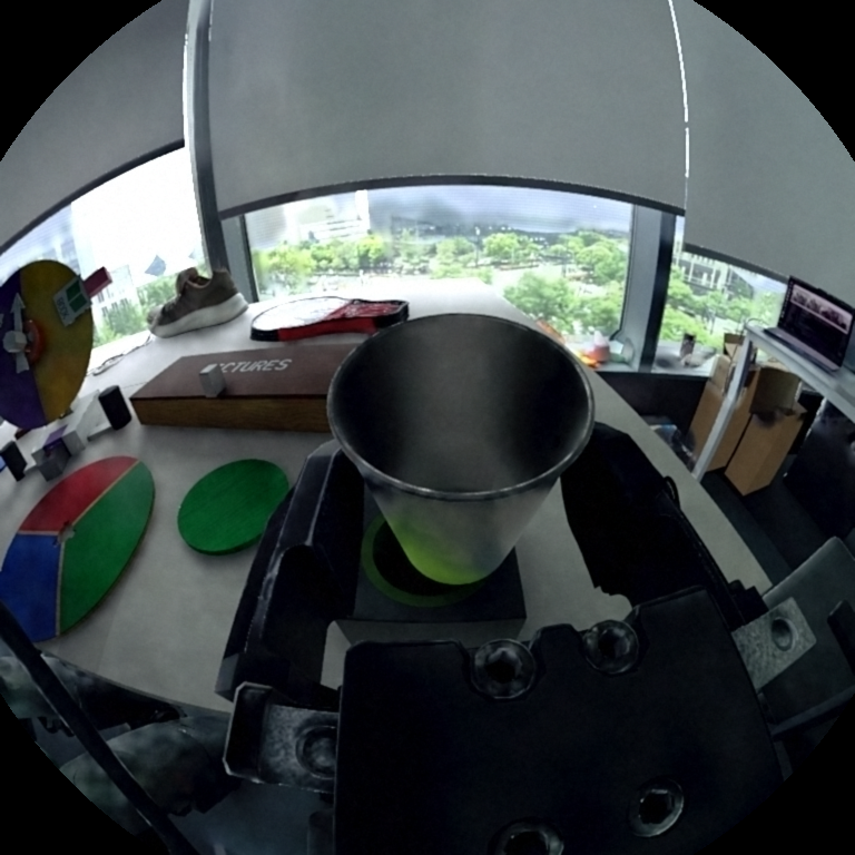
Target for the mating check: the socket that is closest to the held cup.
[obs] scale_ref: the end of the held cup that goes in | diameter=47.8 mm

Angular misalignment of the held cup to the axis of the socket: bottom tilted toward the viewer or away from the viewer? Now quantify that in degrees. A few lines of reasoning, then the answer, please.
If it were straight, the held cup would be seen about 37° from end-on
It's seen about 24° from end-on
Its top leans 37 - 24 = 13° toward the viewer, so its bottom points away from the viewer
Final answer: 13 degrees away
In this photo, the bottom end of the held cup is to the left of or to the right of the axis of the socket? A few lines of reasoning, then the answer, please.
Bottom at [456, 533], socket at [429, 545]
Gap along the axis ≈ 7.4 mm
Pushed straight in, it lands at [456, 544]
Its miss has a component of 26.9 px to the right
Scale that way ≈ 2.34 px/mm
Offset = 26.9 / 2.34 = 11.5 mm
Final answer: right
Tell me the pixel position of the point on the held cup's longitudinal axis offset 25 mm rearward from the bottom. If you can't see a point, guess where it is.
[458, 505]
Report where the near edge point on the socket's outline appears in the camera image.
[428, 595]
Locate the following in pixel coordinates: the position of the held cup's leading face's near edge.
[458, 585]
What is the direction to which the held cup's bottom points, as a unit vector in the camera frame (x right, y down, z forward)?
[0.05, 0.66, 0.75]
